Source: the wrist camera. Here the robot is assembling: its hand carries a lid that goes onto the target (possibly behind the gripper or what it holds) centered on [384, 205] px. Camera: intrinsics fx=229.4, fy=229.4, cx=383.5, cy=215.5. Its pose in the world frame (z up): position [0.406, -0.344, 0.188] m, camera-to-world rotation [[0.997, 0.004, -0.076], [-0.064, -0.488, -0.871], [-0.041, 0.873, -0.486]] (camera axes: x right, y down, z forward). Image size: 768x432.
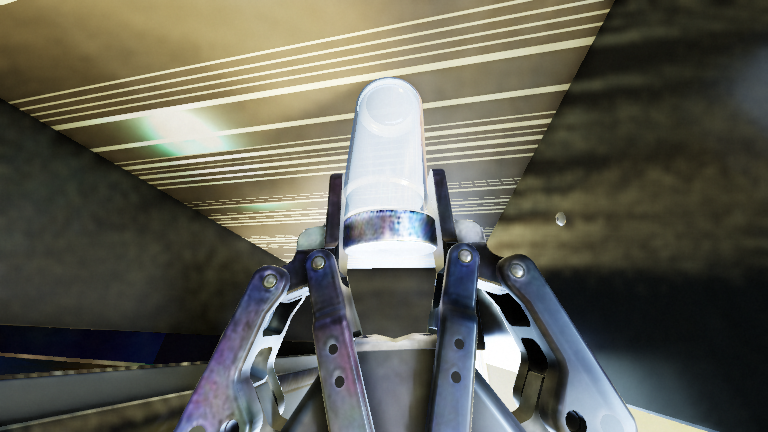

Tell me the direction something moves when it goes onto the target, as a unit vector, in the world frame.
[0.00, 0.00, -1.00]
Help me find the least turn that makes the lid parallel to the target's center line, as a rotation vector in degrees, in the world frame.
[-10, -3, 0]
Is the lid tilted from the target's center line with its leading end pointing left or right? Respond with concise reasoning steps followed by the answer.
Leading end at (389, 223)
10 mm back along its center line: (389, 243)
If it were straight, that would be at (388, 242)
The difference has a component of 1.4 px right
At about 2.11 px/mm, that's 1.4 / 2.11 = 0.7 mm
Its back end leans asin(0.7 / 10) = 4° that way, so its leading end points left
Answer: Left
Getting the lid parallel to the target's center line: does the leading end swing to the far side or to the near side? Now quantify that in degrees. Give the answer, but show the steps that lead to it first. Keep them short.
Leading end at (389, 223)
10 mm back along its center line: (389, 243)
If it were straight, that would be at (388, 242)
The difference has a component of 1.4 px to the far side
At about 0.81 px/mm, that's 1.4 / 0.81 = 1.7 mm
Its back end leans asin(1.7 / 10) = 10° that way, so its leading end points to the near side
Answer: Far side, 10°
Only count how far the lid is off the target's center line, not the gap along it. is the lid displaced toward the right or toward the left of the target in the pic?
toward the right
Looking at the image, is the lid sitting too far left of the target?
No
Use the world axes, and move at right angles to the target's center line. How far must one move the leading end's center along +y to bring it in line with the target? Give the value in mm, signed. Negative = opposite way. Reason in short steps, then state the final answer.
Move right ≈ -2.5 mm, along [1.00, -0.07, 0.00]
Move to the far side ≈ -2.7 mm, along [-0.07, -1.00, 0.00]
y: -2.5 × -0.07 + -2.7 × -1.0 = 2.9 mm
Answer: 2.9
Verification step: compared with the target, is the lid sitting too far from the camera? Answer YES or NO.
YES
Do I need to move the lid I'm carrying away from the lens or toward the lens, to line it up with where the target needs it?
I need to move it toward the lens.
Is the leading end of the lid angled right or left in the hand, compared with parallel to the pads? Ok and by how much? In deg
Right, 1°
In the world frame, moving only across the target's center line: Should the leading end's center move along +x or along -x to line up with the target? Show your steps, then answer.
Move right ≈ -2.5 mm, along [1.00, -0.07, 0.00]
Move to the far side ≈ -2.7 mm, along [-0.07, -1.00, 0.00]
x: -2.5 × 1.0 + -2.7 × -0.07 = -2.3 mm
Answer: -x
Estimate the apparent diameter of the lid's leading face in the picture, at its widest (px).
92 px
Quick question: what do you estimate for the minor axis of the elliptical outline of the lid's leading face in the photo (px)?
28 px
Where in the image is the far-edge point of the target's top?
(384, 224)
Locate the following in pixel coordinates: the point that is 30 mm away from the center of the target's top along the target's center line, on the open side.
(382, 264)
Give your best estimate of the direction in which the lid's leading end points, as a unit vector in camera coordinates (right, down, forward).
[-0.03, -0.94, 0.33]
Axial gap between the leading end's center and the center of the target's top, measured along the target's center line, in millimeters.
8.7 mm
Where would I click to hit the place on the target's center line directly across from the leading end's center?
(384, 221)
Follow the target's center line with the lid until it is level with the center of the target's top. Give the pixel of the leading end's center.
(389, 208)
